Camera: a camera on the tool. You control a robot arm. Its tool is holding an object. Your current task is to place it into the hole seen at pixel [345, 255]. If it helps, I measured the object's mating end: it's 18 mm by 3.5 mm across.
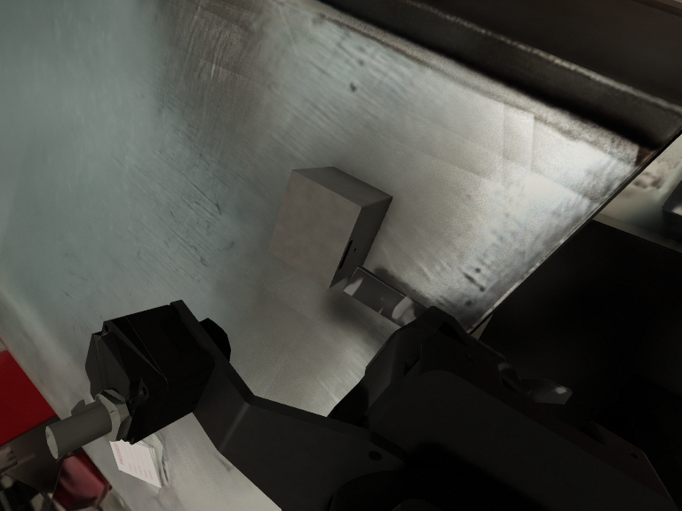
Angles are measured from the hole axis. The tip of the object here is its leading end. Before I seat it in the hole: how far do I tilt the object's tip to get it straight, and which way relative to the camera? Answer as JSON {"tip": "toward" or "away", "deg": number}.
{"tip": "away", "deg": 15}

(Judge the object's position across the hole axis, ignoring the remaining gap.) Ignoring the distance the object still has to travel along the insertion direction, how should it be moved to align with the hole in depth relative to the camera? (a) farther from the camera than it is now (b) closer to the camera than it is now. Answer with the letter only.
b

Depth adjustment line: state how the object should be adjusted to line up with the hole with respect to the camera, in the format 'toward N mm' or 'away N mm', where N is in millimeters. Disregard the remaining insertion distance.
toward 4.1 mm

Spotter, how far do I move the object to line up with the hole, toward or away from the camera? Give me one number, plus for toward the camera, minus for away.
+4.1 mm

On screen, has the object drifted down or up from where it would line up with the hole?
Down

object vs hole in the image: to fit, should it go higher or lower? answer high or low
high
